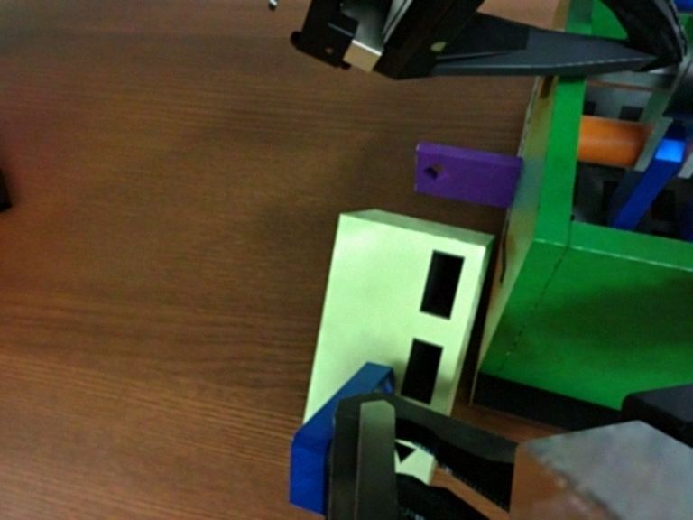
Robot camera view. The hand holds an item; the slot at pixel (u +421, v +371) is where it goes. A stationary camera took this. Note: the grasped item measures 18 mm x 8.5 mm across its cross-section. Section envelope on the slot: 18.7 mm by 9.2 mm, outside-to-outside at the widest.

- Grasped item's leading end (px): (382, 385)
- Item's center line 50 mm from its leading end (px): (309, 475)
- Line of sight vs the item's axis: 29.6°
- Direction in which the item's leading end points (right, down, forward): [0.38, -0.14, 0.91]
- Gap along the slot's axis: 5.5 mm
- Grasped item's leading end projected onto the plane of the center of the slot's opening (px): (387, 379)
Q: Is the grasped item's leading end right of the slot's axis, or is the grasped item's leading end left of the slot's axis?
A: Left
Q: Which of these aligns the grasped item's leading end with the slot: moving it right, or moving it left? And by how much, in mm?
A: Right, 11.2 mm
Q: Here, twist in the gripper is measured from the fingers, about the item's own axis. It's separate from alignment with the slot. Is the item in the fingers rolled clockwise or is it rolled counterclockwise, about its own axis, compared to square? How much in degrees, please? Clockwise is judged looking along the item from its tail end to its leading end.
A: Clockwise, 0.8°
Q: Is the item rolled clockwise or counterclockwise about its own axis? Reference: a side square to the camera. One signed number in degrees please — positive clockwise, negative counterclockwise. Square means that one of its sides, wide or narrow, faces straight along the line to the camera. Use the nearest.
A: -31.7
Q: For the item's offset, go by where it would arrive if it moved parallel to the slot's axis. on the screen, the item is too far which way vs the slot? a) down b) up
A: a
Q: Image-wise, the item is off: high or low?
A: Low
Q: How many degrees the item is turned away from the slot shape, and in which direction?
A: 7.6° counterclockwise
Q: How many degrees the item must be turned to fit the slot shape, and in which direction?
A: 7.6° clockwise
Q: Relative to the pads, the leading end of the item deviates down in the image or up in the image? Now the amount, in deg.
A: Down, 0.1°
